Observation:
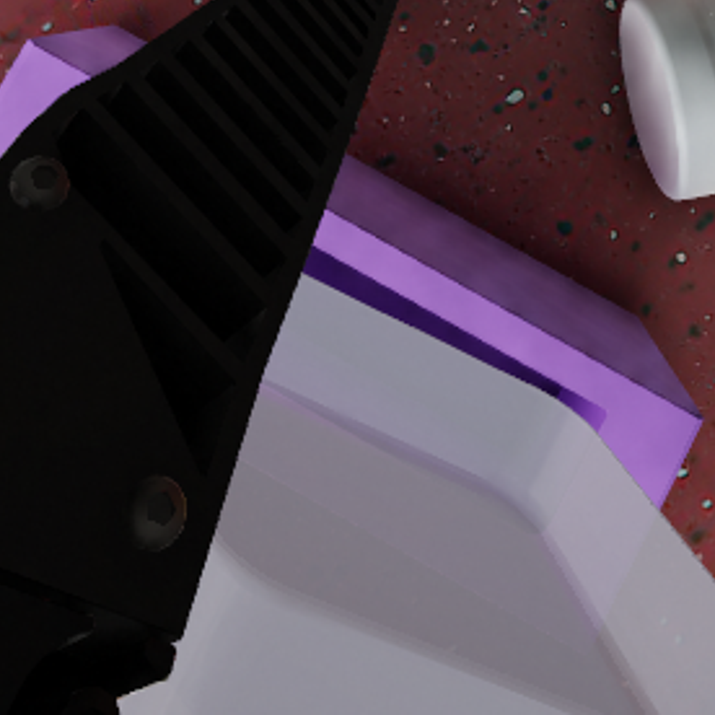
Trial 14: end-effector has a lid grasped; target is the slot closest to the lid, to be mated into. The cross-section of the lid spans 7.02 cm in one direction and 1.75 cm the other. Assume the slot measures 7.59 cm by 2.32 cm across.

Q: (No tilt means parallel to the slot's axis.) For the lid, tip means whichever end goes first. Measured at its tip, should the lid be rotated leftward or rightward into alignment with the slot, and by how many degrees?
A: Rightward, 14°

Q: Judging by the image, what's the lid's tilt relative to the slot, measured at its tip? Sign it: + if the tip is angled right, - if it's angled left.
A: -14°

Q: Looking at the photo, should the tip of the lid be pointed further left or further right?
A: It should be pointed further right.

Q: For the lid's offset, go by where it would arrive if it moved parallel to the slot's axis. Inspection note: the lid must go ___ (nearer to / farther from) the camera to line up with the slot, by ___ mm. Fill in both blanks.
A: Farther from, 5.7 mm

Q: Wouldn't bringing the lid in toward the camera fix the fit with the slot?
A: No

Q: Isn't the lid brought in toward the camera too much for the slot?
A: Yes

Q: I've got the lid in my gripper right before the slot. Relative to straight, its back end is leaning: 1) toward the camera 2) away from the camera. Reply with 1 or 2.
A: 2

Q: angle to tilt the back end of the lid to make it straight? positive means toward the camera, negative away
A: +2°

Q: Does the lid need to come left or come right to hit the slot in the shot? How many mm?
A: Right, 1.8 mm

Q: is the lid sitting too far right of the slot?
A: no

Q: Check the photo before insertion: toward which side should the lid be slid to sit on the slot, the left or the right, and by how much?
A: The right, 1.8 mm
